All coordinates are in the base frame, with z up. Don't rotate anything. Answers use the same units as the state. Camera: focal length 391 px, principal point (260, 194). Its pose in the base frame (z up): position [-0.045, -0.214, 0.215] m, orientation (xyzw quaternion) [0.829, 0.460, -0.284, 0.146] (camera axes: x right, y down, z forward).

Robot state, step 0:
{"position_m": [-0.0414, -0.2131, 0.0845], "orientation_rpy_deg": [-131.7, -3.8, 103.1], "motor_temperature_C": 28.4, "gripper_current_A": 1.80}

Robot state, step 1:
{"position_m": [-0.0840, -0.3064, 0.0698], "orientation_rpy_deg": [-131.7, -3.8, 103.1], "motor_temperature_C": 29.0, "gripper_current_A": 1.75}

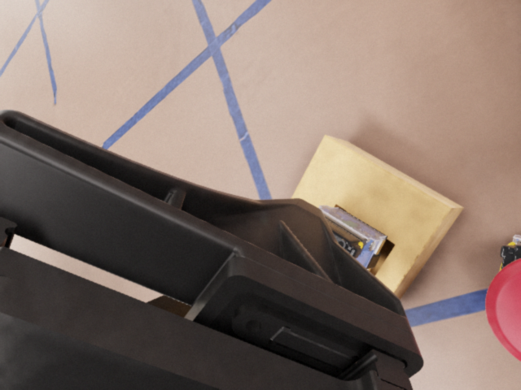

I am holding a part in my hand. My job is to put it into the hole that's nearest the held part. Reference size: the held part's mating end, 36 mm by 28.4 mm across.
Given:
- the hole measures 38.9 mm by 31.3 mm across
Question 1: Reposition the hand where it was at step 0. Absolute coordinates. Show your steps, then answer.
Now at [-0.0840, -0.3064, 0.0698]
Move by [0.0426, 0.0933, 0.0147]
x: -0.0840 + 0.0426 = -0.0414
y: -0.3064 + 0.0933 = -0.2131
z: 0.0698 + 0.0147 = 0.0845
So: [-0.0414, -0.2131, 0.0845]
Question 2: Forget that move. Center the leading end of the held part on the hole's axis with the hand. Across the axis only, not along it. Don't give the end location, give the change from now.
[0.0007, -0.0027, 0.0000]
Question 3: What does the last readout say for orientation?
[-131.7, -3.8, 103.1]
